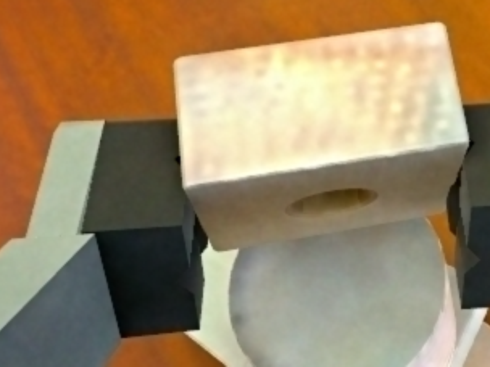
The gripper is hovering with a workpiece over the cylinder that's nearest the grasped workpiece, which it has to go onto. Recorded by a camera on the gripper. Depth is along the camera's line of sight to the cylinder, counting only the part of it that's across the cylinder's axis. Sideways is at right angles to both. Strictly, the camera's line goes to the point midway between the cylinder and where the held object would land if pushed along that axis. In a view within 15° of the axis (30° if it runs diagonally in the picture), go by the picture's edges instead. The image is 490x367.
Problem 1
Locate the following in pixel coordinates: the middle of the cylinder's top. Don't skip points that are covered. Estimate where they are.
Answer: [337, 281]
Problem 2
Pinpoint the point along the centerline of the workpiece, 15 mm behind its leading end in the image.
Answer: [323, 141]
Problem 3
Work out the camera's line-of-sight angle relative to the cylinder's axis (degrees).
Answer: 17
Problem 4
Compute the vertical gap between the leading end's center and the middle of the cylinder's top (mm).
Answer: 9
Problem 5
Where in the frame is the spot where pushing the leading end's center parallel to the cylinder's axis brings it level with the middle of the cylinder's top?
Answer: [334, 201]
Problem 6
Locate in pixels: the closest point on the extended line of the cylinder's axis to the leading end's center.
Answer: [327, 262]
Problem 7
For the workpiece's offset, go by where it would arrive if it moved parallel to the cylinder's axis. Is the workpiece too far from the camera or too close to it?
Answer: Too far from the camera, by 10 mm.
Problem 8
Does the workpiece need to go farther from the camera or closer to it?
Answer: Closer to the camera, by 10 mm.
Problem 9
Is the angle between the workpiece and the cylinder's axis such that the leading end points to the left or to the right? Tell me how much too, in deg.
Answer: 5 degrees left
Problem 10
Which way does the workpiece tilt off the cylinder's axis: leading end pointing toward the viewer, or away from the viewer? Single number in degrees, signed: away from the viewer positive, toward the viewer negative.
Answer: 7
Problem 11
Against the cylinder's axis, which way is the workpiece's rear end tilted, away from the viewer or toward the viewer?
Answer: toward
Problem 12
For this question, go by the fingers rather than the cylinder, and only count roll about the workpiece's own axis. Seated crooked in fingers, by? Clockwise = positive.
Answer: -6°
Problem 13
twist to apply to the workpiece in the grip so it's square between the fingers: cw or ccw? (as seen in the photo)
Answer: cw
